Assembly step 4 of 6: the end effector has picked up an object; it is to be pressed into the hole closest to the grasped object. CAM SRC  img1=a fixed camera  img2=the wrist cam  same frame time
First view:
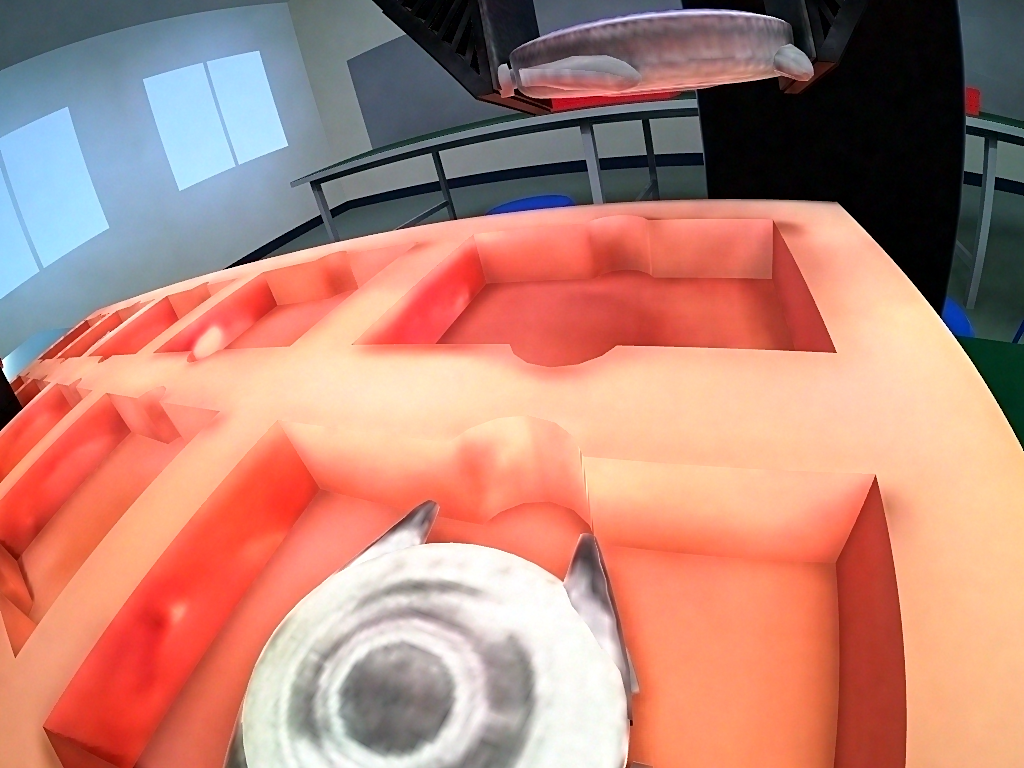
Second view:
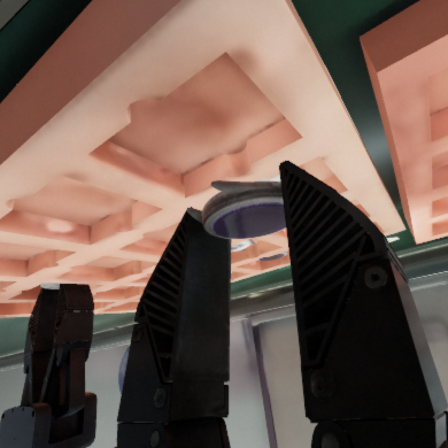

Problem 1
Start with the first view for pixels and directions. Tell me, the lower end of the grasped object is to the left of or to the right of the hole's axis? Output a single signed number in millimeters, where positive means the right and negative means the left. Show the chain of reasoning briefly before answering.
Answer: Leading end at (659, 90), hole at (592, 267)
Gap along the axis ≈ 32.7 mm
Pushed straight in, it lands at (680, 284)
Its miss has a component of 85.6 px to the right
Scale that way ≈ 5.37 px/mm
Offset = 85.6 / 5.37 = 15.9 mm
=> 15.9
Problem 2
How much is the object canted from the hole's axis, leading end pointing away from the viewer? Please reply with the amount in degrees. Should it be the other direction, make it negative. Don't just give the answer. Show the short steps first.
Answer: If it were straight, the object would be seen about 89° from end-on
It's seen about 88° from end-on
Its rear end leans 89 - 88 = 1° toward the viewer, so its leading end points away from the viewer
=> 1
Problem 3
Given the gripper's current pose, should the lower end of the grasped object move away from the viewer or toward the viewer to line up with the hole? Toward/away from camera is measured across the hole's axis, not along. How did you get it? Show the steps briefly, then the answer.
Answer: The first view: leading end at (659, 90), hole at (592, 267)
The second view: leading end at (251, 201), hole at (198, 147)
Let g be the gap along the axis, d the offset away from the first view's camera, and s the offset to the right in the first view
s ≈ 15.9 mm
In the first view it looks 25.6 mm out along the axis: 0.93 g + 0.37 d - 0.03 s = 25.6
In the second view it looks 19.3 mm across the axis (right is positive): -0.76 d + 0.65 s = 19.3
Solving: g = 32.7 mm, d = -11.8 mm
=> Away
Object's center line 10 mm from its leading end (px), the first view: (647, 28)
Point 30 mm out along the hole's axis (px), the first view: (565, 116)
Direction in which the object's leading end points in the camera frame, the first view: [0.22, 0.80, 0.55]
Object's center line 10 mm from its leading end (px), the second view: (255, 222)
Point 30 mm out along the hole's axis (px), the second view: (204, 204)
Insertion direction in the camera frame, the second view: [-0.17, -0.90, 0.39]
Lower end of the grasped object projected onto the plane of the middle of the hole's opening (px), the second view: (240, 138)
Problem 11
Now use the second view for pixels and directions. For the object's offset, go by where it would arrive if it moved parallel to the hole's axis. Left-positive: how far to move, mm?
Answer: 19.6 mm
